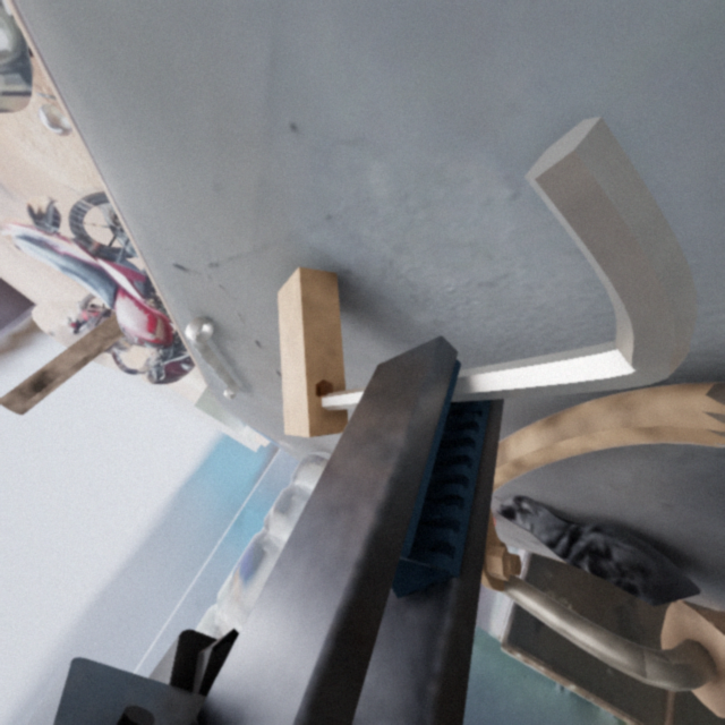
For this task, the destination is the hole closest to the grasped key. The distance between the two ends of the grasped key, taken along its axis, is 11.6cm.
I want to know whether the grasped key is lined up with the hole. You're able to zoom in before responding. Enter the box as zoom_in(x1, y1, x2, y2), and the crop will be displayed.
zoom_in(270, 340, 390, 460)
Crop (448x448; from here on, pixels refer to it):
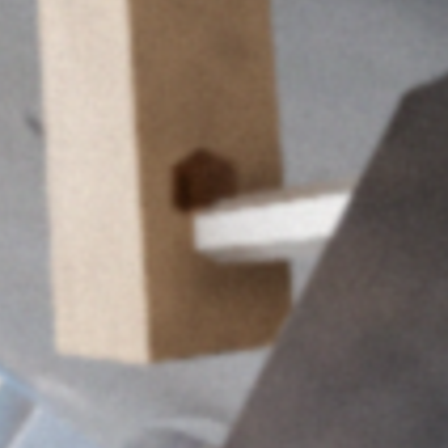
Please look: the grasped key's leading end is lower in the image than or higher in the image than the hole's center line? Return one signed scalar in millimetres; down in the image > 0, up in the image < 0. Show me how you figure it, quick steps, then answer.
Leading end at [220, 231], hole at [204, 185]
Gap along the axis ≈ 3.3 mm
Pushed straight in, it lands at [208, 233]
Its miss has a component of 47.6 px down in the image
Scale that way ≈ 8.51 px/mm
Offset = 47.6 / 8.51 = 5.6 mm
=> 5.6
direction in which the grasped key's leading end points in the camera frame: [-0.50, 0.17, 0.85]
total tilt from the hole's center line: 1°
